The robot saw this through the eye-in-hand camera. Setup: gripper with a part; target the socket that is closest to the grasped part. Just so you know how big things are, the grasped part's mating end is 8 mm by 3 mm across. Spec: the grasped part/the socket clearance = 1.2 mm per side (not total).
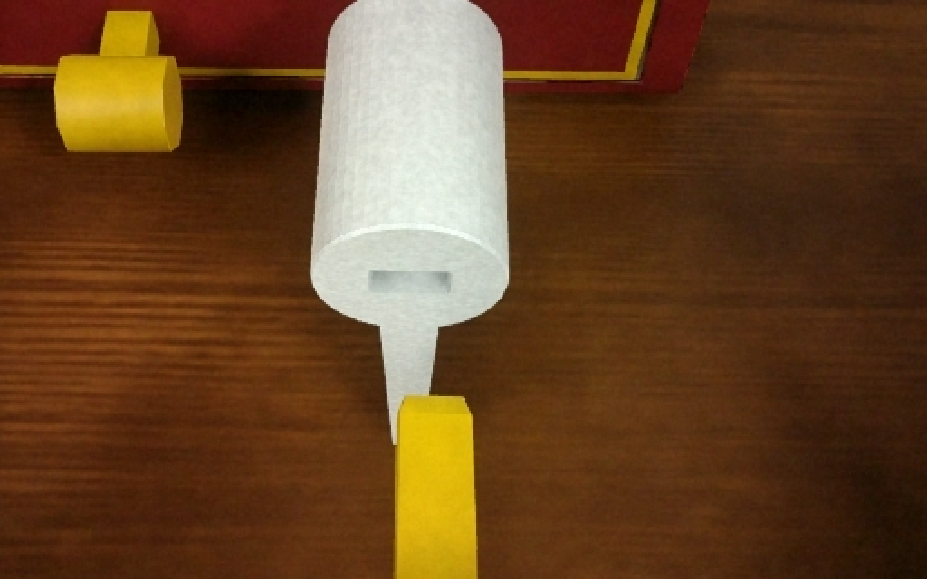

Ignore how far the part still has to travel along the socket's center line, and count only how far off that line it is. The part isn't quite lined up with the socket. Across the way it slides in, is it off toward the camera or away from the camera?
toward
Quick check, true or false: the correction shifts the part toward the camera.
False
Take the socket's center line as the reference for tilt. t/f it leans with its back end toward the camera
true
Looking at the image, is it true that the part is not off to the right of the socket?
No
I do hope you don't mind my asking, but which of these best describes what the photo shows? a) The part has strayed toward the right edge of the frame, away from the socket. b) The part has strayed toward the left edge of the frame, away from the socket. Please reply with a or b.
a
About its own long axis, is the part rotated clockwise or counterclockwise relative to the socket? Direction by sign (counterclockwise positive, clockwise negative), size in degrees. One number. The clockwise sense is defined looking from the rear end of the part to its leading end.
-3
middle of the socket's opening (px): [409, 282]
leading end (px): [433, 397]
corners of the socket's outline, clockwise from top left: [367, 270], [452, 272], [450, 294], [368, 292]
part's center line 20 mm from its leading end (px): [435, 567]
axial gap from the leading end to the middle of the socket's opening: 19 mm
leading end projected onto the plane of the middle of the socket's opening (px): [435, 251]
